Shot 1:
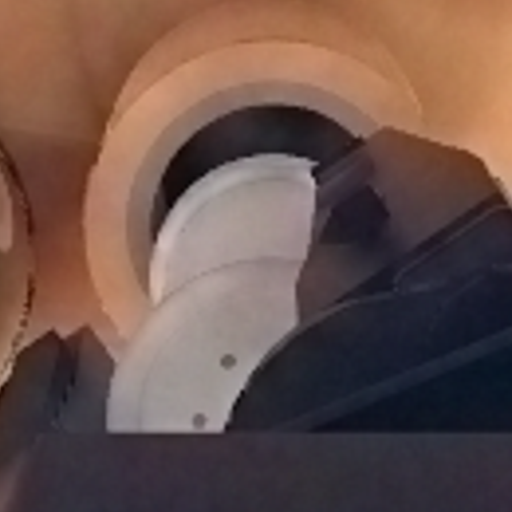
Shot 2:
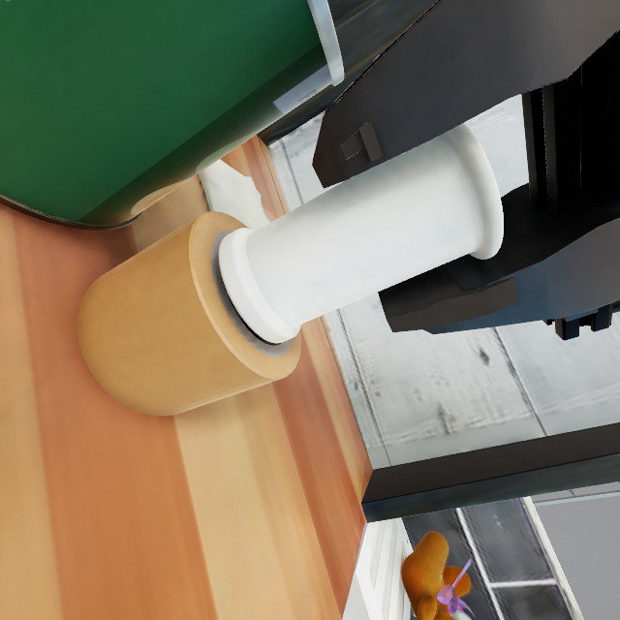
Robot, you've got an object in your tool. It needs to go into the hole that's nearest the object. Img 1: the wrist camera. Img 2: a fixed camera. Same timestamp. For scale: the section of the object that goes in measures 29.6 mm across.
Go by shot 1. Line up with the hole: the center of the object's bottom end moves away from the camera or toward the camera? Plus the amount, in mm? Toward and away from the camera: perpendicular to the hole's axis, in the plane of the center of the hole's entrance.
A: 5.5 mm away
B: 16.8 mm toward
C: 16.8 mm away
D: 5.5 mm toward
D

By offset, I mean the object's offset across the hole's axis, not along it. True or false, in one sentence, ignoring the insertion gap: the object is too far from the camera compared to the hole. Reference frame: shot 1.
True, it is too far from the camera.

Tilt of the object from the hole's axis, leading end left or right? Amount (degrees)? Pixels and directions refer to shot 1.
Right, 1 degree

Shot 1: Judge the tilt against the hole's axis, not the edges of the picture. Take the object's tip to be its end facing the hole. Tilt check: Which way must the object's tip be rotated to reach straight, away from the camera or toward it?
The tip must be rotated 2° toward the camera.

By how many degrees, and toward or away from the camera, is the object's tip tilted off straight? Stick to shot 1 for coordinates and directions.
2 degrees, away from the camera.
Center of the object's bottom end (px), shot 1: (269, 266)
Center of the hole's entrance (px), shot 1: (270, 219)
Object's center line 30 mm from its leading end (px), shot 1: (267, 343)
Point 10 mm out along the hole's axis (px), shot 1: (271, 242)
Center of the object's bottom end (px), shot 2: (256, 289)
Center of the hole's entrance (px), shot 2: (259, 292)
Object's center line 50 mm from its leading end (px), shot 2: (458, 191)
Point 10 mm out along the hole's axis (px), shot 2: (290, 278)
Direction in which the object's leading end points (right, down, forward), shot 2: [-0.88, 0.38, 0.28]
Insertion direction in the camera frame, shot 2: [-0.88, 0.36, 0.31]
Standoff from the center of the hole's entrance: 2.4 mm
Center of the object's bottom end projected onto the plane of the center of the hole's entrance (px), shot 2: (249, 293)
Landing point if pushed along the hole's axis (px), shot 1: (269, 261)
